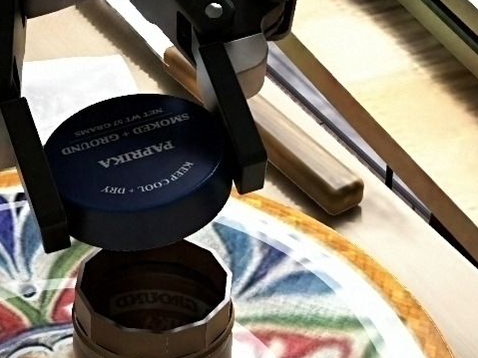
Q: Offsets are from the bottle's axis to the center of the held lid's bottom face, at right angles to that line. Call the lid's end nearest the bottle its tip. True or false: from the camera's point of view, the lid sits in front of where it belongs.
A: False
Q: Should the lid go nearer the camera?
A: Yes
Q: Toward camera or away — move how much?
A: 6.1 mm toward the camera.
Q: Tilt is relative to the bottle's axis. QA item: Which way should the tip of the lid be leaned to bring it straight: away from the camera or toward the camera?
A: The tip should be leaned 3° toward the camera.
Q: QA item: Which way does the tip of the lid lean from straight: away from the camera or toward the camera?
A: The tip leans 3° away from the camera.
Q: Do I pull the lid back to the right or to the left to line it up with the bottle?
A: right
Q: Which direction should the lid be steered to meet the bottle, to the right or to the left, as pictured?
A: It should be steered to the right.
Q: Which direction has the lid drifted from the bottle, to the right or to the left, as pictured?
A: It has drifted to the left.
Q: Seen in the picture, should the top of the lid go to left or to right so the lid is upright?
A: right
